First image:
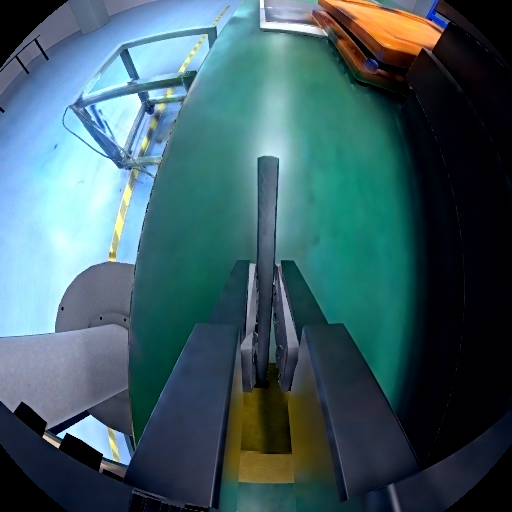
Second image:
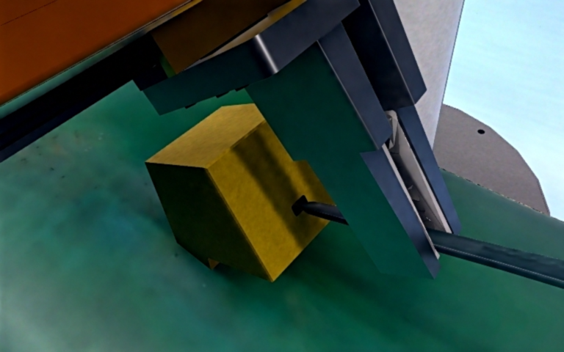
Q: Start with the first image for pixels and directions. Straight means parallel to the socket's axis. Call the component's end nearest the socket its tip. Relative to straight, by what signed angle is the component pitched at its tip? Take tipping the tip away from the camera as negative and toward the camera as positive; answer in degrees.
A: +10°
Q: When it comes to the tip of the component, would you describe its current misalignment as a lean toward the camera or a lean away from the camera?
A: Toward
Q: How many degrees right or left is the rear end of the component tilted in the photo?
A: 6° left.
